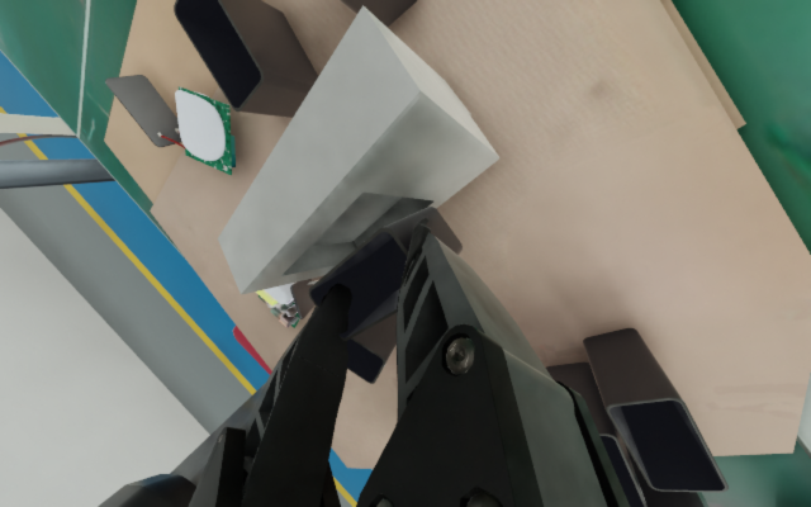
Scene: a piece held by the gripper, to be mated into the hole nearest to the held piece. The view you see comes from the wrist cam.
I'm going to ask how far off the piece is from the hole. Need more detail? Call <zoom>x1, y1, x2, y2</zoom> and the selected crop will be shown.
<zoom>210, 90, 480, 360</zoom>
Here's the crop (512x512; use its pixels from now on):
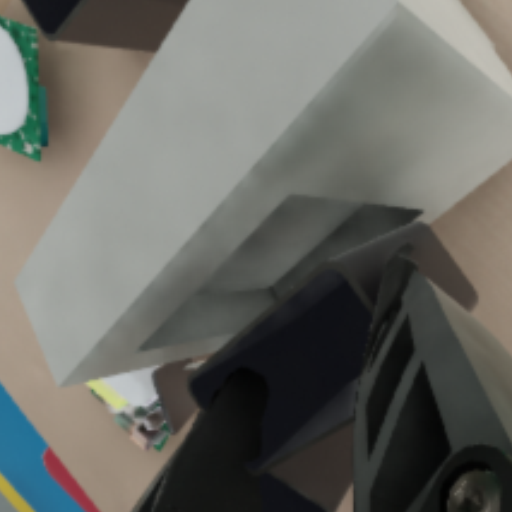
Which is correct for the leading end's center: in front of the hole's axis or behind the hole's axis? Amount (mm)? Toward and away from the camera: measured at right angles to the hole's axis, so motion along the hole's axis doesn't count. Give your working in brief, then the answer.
Leading end at [308, 293], hole at [288, 277]
Gap along the axis ≈ 6.0 mm
Pushed straight in, it lands at [297, 273]
Its miss has a component of 0.0 px away from the viewer
Scale that way ≈ 1.28 px/mm
Offset = 0.0 / 1.28 = 0.0 mm
Answer: 0.0 mm
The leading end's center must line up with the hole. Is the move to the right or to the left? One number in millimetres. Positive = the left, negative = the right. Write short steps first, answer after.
Leading end at [308, 293], hole at [288, 277]
Gap along the axis ≈ 6.0 mm
Pushed straight in, it lands at [297, 273]
Its miss has a component of 9.3 px to the right
Scale that way ≈ 3.99 px/mm
Offset = 9.3 / 3.99 = 2.3 mm
Answer: +2.3
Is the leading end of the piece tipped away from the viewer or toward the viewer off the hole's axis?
Toward
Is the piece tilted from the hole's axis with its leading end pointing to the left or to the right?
Left
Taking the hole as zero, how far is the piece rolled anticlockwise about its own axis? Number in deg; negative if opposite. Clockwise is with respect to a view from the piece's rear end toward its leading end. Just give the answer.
0
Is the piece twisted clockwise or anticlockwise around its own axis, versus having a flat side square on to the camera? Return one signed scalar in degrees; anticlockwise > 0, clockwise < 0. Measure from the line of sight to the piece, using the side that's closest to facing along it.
+35
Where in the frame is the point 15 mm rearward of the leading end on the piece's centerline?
[343, 342]
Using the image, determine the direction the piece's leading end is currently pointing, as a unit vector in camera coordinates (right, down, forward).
[-0.58, -0.81, -0.01]
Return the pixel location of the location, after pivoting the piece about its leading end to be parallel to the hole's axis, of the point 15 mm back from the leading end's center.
[336, 345]
